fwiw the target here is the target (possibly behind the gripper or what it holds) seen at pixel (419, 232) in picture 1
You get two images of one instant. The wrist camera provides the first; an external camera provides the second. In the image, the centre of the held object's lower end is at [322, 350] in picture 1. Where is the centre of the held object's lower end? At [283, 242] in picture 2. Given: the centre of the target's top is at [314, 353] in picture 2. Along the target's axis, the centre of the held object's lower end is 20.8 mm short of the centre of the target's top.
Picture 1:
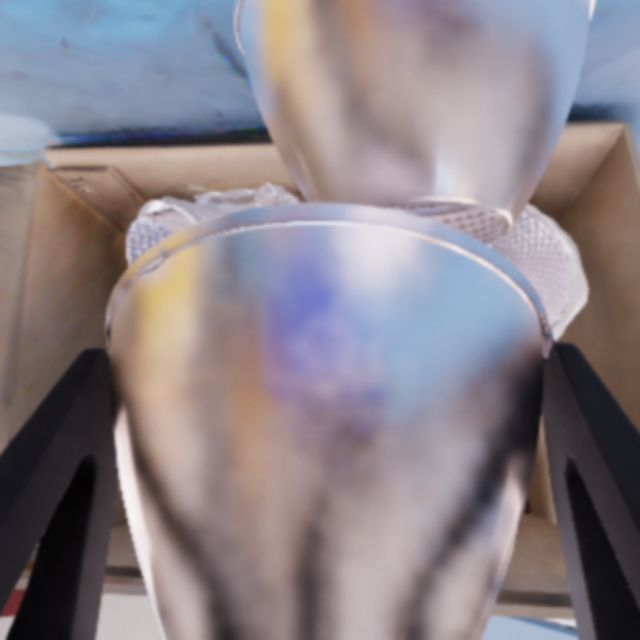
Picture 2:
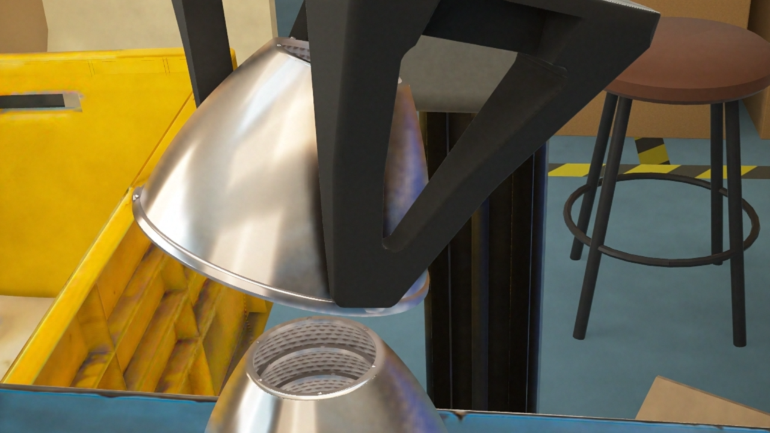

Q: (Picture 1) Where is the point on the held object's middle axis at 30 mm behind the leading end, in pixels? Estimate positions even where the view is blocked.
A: [318, 549]

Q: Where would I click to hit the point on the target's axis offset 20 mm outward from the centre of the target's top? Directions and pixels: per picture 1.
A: [426, 347]

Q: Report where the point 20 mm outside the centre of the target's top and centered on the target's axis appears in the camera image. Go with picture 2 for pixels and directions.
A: [307, 280]

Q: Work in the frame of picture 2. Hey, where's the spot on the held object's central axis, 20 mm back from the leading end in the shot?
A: [308, 164]

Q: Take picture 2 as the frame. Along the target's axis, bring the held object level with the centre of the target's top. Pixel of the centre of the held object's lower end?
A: [291, 316]

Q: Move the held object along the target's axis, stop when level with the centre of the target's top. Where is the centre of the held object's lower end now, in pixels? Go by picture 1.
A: [323, 231]

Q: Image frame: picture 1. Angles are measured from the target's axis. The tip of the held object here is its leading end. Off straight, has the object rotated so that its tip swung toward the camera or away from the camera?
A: Away from the camera

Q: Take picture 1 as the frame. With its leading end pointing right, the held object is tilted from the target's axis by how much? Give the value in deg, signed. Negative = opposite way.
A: -1
